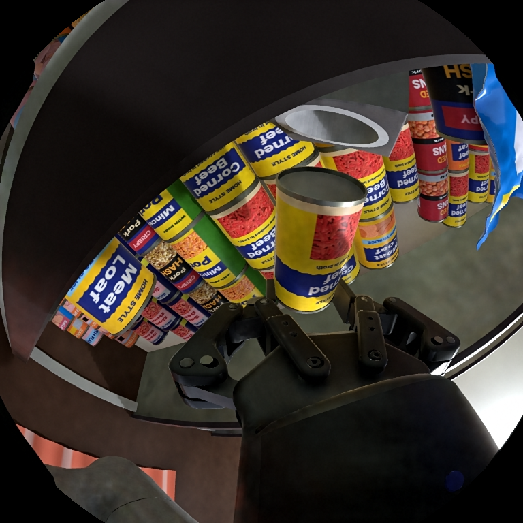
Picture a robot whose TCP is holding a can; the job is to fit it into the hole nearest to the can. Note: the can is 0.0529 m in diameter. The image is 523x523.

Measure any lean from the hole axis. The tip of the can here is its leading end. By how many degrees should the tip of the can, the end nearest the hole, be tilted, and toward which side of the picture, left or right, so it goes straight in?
3° to the right
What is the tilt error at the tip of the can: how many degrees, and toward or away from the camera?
24° toward the camera
